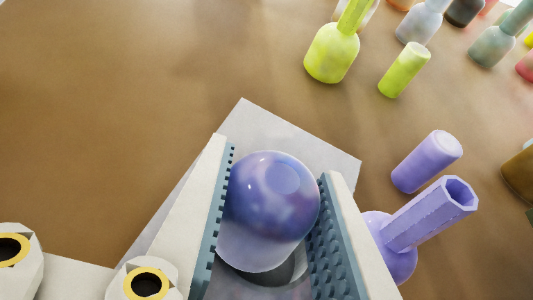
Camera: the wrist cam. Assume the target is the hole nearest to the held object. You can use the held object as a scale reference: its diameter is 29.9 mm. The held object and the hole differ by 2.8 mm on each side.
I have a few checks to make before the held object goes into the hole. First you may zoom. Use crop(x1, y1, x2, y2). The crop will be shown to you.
crop(110, 90, 320, 300)
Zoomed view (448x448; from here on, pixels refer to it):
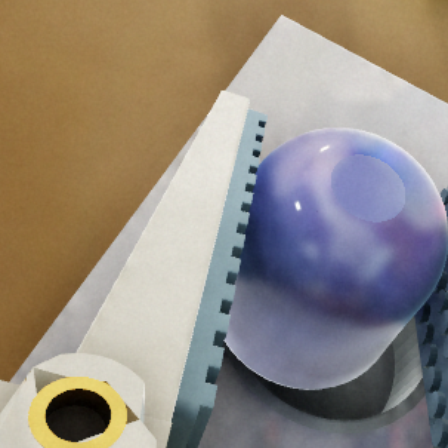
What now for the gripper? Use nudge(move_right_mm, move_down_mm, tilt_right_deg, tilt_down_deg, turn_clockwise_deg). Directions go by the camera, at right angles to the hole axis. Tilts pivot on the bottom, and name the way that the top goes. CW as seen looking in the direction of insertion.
nudge(6.3, -0.3, 1, 1, 0)
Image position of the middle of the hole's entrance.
(334, 307)
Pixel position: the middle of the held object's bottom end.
(300, 299)
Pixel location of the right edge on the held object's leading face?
(387, 310)
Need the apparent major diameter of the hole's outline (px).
221 px
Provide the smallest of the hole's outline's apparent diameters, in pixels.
192 px
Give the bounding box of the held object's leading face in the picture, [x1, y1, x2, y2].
[208, 218, 387, 393]
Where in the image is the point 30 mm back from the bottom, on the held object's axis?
(362, 197)
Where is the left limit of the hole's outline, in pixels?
(227, 292)
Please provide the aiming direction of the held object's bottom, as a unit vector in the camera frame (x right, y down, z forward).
[-0.30, 0.61, 0.74]
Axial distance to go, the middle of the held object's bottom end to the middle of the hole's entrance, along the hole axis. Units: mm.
2.1 mm
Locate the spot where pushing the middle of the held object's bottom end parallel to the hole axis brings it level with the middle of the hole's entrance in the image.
(297, 304)
